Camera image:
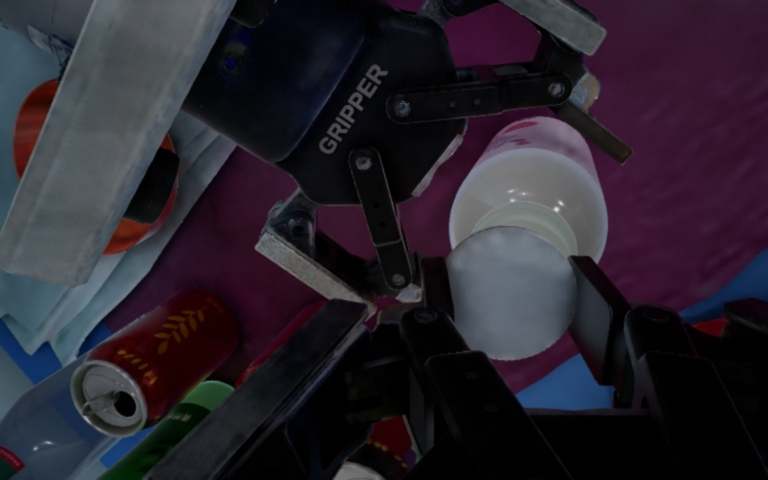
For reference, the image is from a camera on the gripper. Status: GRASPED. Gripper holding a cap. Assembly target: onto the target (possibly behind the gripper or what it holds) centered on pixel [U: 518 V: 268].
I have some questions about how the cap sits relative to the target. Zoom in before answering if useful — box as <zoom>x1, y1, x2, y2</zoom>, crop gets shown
<zoom>350, 170, 610, 430</zoom>
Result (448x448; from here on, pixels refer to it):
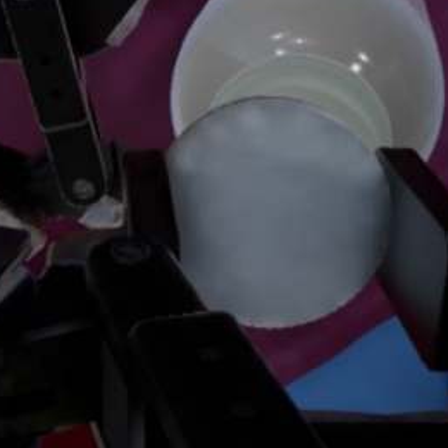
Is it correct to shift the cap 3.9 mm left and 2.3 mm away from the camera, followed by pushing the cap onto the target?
No. That move goes the wrong way. Swing the cap's back end 11° left and 7° away from the camera, pivoting on its leading end. Move the cap 3.9 mm right and 2.3 mm away from the camera. Then slide it straight on.
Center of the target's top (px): (290, 170)
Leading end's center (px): (264, 202)
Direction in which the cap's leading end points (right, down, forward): [0.06, -0.21, 0.97]
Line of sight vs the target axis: 21°
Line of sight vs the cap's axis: 19°
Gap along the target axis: 23.5 mm
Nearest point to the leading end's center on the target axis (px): (284, 217)
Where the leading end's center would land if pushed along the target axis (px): (272, 156)
